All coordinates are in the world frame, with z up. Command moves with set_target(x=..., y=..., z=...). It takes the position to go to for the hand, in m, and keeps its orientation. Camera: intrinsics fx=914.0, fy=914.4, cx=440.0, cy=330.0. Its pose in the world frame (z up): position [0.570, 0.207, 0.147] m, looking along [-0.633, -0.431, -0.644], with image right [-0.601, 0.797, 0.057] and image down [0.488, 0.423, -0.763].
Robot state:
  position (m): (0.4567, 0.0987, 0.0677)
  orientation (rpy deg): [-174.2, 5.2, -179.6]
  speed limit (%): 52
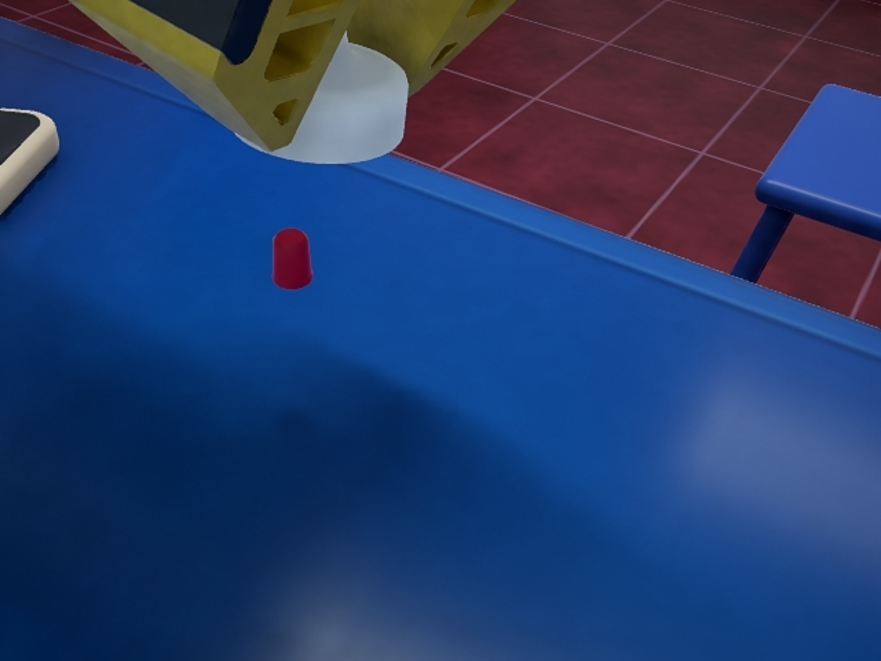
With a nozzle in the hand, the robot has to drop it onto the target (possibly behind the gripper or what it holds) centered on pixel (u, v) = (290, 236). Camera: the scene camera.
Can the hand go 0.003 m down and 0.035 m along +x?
set_target(x=0.4917, y=0.0987, z=0.0647)
